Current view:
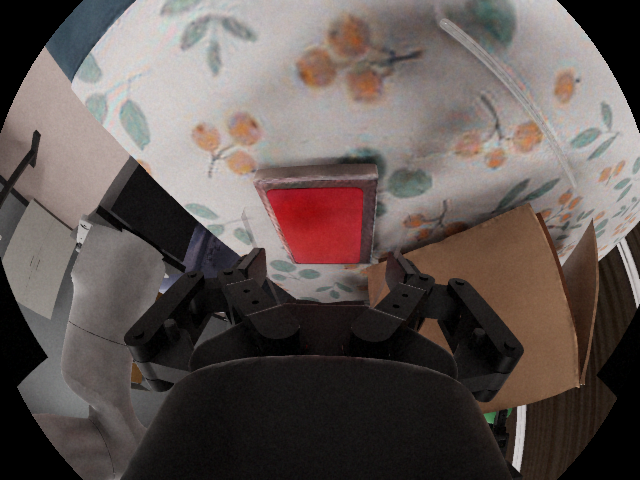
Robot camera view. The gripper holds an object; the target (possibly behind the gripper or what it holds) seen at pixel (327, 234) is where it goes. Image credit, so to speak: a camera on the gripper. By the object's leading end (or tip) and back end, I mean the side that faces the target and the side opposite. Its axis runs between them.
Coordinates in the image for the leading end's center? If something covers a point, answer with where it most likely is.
(327, 273)

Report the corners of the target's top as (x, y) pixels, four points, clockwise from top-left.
(259, 185), (382, 180), (368, 264), (295, 264)

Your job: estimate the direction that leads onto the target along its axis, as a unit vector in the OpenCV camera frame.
[0.05, -0.85, 0.52]

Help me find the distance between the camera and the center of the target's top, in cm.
19.2 cm

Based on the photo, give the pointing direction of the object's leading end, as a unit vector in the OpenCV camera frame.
[0.04, -0.80, 0.60]

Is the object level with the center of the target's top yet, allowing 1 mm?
no

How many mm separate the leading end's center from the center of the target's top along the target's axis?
41.4 mm

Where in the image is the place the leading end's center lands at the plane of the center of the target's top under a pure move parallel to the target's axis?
(329, 224)

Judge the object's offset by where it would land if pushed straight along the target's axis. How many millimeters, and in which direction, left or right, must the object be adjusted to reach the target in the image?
1.6 mm, left

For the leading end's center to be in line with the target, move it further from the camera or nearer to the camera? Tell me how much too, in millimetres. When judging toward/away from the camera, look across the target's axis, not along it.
further, 14.5 mm

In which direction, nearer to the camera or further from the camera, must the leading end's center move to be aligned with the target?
further

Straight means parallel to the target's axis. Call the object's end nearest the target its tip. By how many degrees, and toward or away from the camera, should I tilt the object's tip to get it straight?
5 degrees, toward the camera.

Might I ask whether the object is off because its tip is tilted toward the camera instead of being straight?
No

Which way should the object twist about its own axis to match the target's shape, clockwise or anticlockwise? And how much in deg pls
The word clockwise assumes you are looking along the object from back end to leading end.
anticlockwise, 6°

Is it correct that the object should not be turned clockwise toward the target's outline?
Yes

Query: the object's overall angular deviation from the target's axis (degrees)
5°
